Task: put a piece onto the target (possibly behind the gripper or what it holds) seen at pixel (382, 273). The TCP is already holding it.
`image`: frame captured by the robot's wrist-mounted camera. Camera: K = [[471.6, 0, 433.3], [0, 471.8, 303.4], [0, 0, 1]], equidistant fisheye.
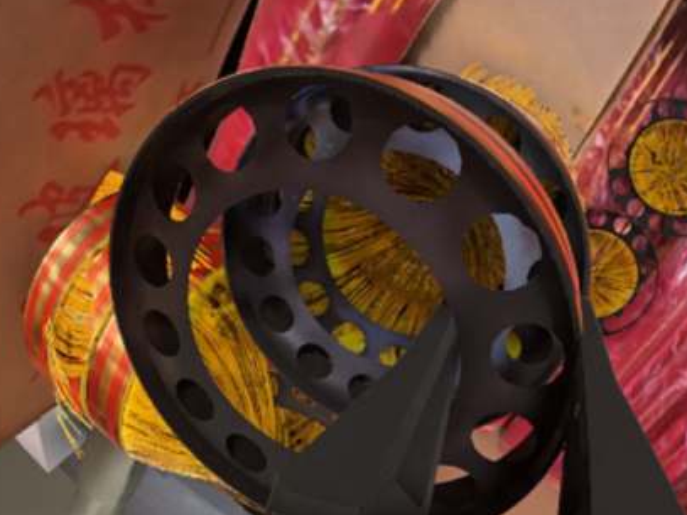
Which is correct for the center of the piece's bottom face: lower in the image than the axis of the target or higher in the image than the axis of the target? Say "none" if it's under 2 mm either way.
lower

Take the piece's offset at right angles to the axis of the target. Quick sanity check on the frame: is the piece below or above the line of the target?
Below

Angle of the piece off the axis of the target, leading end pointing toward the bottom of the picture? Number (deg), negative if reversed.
-1

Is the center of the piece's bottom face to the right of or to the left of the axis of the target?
left
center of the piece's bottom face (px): (336, 316)
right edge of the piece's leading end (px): (578, 341)
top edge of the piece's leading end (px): (321, 71)
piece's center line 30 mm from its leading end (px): (295, 357)
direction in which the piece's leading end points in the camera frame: [0.24, -0.39, 0.89]
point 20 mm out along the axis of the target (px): (364, 290)
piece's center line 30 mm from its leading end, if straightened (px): (294, 355)
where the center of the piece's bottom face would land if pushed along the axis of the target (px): (370, 283)
